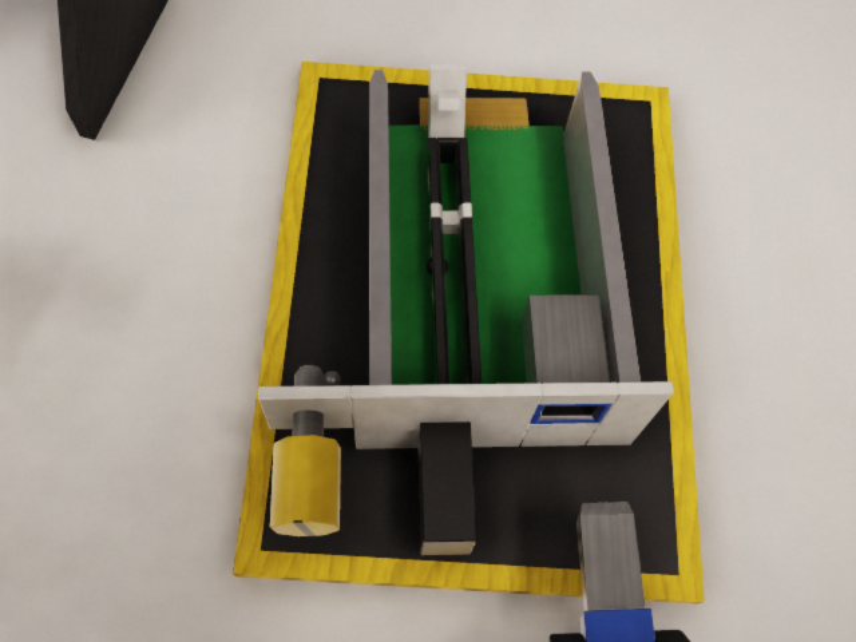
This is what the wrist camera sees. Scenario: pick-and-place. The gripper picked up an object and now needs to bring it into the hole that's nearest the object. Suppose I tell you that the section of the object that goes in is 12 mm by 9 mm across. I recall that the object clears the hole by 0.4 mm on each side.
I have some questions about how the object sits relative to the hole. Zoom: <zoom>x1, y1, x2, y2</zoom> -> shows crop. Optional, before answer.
<zoom>430, 312, 760, 642</zoom>
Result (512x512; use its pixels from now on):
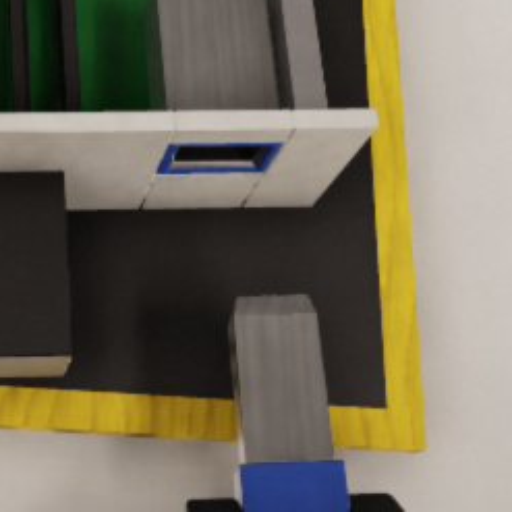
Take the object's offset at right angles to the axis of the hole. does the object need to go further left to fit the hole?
yes
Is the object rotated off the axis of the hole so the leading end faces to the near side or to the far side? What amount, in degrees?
0 degrees
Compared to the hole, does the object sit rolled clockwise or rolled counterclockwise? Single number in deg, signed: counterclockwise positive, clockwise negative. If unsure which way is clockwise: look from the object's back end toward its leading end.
8
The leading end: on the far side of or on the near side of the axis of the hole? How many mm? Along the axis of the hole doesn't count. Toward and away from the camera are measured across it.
2 mm to the far side
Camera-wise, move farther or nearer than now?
Nearer
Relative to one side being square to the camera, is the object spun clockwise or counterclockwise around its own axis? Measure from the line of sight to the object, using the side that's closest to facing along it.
clockwise
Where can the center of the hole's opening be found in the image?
(218, 159)
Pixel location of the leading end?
(269, 300)
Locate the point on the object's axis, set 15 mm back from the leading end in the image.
(280, 407)
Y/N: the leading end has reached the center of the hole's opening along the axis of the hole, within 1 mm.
no
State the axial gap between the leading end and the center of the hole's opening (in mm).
21
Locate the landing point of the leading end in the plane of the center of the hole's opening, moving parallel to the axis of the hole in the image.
(253, 160)
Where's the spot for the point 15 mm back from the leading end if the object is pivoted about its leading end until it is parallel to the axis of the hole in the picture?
(281, 406)
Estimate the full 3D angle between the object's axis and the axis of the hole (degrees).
1
